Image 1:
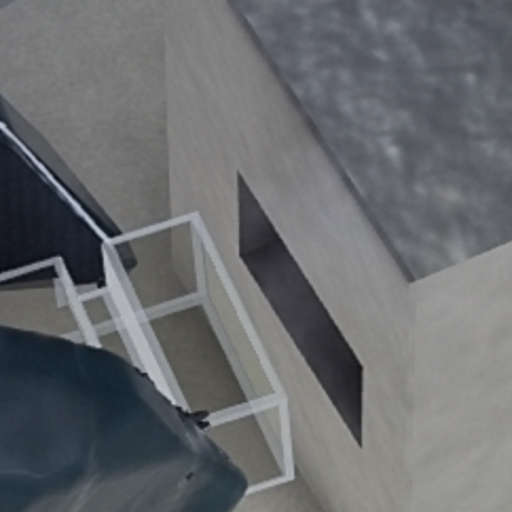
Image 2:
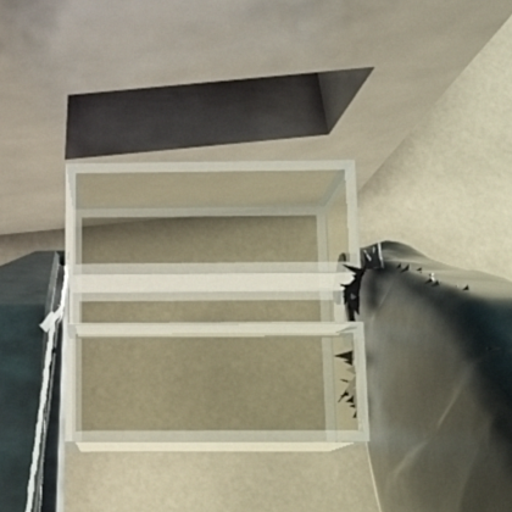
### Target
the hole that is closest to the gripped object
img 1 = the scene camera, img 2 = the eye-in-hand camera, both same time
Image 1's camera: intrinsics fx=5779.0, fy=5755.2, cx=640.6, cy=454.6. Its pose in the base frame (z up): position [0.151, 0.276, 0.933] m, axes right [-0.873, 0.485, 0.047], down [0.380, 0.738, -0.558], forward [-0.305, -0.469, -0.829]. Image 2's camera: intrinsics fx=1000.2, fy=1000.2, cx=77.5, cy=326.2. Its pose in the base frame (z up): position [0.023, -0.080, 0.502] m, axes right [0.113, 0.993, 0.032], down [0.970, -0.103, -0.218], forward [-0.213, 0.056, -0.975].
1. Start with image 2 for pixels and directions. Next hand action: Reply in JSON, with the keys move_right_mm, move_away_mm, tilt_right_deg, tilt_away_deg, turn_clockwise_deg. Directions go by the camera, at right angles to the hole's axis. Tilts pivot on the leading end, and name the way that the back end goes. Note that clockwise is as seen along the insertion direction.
{"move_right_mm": 1.7, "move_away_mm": -3.5, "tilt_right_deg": 7, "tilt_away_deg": 0, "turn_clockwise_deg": 4}
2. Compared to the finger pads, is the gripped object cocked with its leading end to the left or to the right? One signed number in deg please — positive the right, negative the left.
0
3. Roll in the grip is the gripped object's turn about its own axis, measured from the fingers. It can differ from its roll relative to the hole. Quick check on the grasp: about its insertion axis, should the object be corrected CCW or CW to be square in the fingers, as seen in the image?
CW
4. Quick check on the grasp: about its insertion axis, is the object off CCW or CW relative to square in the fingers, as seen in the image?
CCW
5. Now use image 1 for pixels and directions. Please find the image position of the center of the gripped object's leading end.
[246, 344]
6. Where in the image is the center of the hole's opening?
[299, 309]
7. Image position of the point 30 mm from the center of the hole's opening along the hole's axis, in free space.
[57, 410]
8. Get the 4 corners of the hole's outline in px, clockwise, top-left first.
[237, 168], [363, 366], [362, 450], [239, 255]
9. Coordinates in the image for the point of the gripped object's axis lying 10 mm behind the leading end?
[161, 371]
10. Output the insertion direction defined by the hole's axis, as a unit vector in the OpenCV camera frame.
[0.87, -0.38, 0.31]
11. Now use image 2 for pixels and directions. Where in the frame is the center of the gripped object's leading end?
[203, 186]
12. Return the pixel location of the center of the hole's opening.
[209, 116]
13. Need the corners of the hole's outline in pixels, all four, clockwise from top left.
[67, 94], [375, 66], [328, 134], [64, 160]
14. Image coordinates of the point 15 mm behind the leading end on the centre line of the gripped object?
[206, 323]
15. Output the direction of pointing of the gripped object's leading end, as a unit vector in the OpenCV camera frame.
[0.00, -0.98, 0.19]
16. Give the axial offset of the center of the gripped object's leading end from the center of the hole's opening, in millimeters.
6.3
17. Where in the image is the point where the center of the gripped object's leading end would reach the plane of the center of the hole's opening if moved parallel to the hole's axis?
[195, 132]
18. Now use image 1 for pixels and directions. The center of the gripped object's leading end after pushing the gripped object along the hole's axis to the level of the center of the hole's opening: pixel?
[296, 323]
